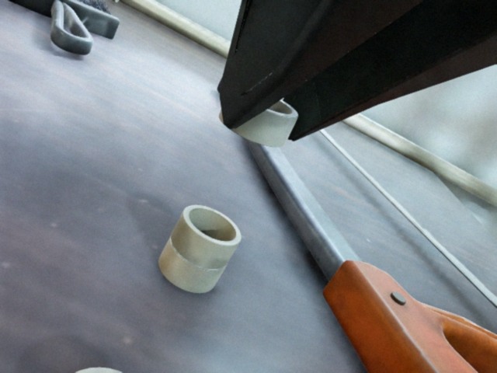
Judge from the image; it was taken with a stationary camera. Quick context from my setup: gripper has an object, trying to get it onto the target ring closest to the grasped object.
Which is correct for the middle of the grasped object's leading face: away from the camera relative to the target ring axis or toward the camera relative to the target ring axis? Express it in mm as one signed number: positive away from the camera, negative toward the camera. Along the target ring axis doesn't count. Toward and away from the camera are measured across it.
-3

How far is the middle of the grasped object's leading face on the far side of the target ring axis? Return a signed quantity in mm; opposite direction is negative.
-3

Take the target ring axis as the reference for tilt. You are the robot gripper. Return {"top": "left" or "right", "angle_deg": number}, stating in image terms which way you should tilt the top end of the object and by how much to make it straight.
{"top": "right", "angle_deg": 5}

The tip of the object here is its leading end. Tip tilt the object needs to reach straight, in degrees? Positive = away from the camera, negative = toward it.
-2°

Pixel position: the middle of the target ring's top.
(212, 224)

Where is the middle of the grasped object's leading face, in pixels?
(252, 129)

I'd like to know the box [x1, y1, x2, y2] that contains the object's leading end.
[218, 112, 284, 147]

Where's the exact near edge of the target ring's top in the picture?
(205, 238)

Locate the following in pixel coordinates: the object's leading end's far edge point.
(257, 121)

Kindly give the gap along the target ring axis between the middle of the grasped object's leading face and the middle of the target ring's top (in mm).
35 mm

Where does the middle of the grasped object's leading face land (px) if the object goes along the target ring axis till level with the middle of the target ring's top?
(201, 222)

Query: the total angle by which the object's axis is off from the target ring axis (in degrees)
5°
